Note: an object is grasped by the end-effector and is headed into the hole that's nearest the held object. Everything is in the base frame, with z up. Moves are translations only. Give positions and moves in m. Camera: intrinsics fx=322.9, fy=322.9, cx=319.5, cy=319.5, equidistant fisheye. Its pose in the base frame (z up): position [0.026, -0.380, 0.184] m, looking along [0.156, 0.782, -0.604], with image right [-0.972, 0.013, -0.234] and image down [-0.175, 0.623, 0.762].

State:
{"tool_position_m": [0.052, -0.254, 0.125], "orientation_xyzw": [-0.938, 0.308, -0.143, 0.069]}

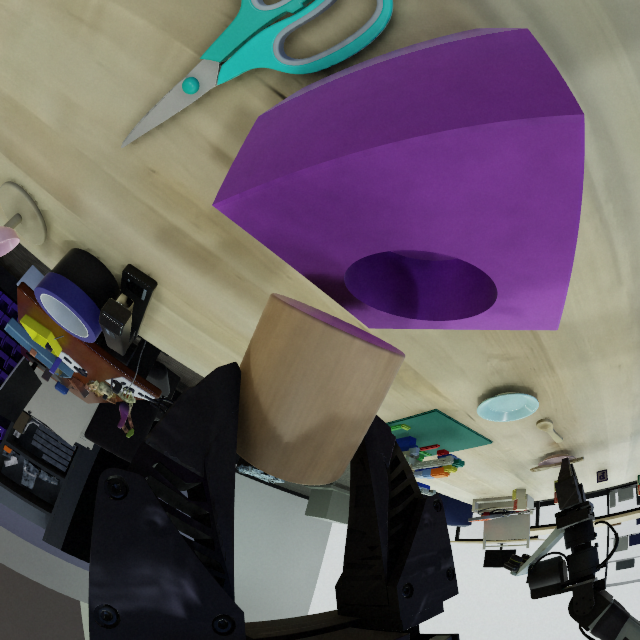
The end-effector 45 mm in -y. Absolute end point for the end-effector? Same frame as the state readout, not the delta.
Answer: [0.052, -0.299, 0.125]

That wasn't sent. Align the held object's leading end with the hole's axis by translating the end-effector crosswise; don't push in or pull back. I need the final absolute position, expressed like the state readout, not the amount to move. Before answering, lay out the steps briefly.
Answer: Now at [0.052, -0.254, 0.125]
Move by [-0.029, -0.006, 0.002]
x: 0.052 - 0.029 = 0.023
y: -0.254 - 0.006 = -0.260
z: 0.125 + 0.002 = 0.127
Answer: [0.023, -0.260, 0.127]
